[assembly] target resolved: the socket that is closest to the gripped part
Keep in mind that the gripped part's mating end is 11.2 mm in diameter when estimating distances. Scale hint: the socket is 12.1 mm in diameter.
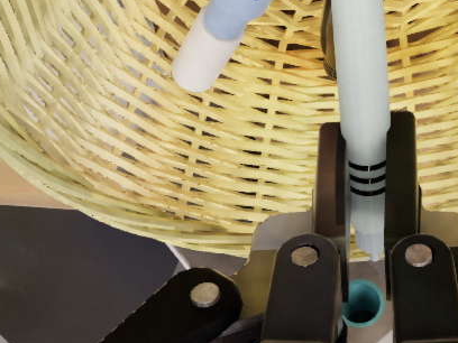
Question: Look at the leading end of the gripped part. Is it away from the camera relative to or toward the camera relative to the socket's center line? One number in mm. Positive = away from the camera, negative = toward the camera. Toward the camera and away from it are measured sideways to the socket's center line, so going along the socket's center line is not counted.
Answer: 0.6

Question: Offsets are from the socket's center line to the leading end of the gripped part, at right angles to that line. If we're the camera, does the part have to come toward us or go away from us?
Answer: toward us

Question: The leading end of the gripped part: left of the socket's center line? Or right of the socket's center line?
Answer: right

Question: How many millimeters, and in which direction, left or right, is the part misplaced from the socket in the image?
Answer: 5.3 mm, right

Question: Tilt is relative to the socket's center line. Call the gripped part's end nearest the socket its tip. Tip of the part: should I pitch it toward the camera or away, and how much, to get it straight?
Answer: Away, 19°

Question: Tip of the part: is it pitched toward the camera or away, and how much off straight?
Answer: Toward, 19°

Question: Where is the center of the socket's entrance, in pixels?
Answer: (359, 303)

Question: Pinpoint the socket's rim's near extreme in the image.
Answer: (361, 323)

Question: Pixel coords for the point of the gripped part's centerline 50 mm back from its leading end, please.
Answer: (364, 113)

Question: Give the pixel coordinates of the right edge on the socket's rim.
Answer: (380, 301)

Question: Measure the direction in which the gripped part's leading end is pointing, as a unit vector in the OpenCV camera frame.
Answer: [0.04, 0.71, 0.70]

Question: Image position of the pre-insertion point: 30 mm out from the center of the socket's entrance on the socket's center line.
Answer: (355, 268)

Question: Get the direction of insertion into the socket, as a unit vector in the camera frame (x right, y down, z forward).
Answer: [0.02, 0.45, 0.89]

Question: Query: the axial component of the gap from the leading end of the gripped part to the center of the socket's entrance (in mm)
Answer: 33.8 mm

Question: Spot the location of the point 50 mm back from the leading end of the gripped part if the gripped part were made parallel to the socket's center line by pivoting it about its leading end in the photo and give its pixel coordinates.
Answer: (370, 173)

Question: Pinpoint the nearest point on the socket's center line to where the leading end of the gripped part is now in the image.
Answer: (354, 263)

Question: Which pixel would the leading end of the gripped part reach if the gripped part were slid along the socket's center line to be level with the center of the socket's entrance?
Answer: (377, 299)
